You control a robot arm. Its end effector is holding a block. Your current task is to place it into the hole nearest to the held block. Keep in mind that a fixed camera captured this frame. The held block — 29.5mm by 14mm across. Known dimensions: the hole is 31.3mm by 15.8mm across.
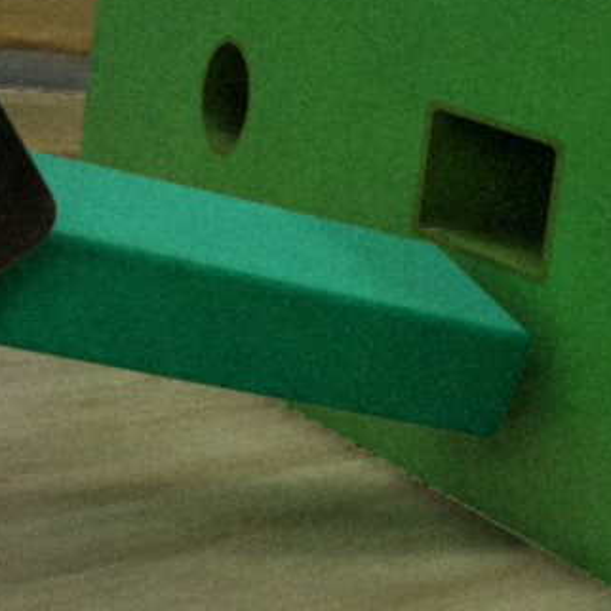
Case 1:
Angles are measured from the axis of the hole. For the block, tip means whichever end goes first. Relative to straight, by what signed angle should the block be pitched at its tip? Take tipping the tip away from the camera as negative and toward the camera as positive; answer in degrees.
+2°
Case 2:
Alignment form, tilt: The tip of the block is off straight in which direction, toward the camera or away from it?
The tip is off straight by 2° away from the camera.
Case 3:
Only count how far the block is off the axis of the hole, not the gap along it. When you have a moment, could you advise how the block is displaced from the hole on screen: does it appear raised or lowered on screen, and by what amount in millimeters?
Lowered, 18.7 mm
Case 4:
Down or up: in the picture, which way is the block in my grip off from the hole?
down
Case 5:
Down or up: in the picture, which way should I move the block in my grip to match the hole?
up
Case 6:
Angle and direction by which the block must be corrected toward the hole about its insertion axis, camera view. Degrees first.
12° counterclockwise
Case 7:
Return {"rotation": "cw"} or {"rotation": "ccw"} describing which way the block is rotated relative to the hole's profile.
{"rotation": "cw"}
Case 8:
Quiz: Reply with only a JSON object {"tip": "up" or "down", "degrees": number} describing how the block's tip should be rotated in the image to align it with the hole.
{"tip": "up", "degrees": 9}
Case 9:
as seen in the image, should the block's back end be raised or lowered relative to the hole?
it should be lowered.
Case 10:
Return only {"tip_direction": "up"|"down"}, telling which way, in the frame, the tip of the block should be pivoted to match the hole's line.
{"tip_direction": "up"}
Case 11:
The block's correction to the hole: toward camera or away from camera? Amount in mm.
Away from camera, 3.4 mm.
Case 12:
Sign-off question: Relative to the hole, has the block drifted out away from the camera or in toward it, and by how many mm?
In toward the camera, 3.4 mm
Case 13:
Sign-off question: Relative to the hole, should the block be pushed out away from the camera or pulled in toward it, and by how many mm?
Out away from the camera, 3.4 mm
